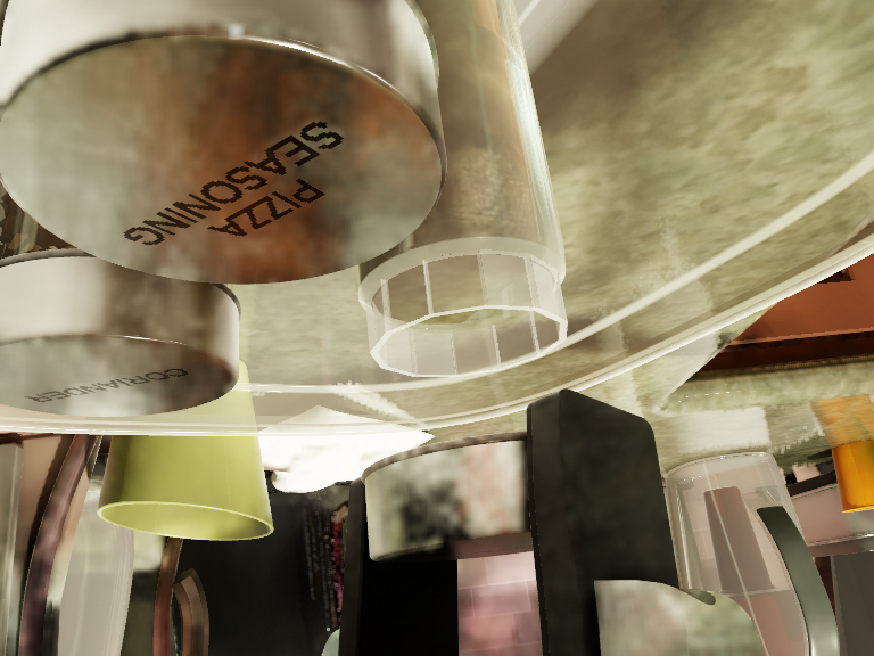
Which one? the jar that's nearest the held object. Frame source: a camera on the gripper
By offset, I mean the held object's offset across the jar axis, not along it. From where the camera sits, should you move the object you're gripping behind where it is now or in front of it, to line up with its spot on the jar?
Behind
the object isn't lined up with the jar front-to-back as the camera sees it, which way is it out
forward, toward the camera
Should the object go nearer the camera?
No
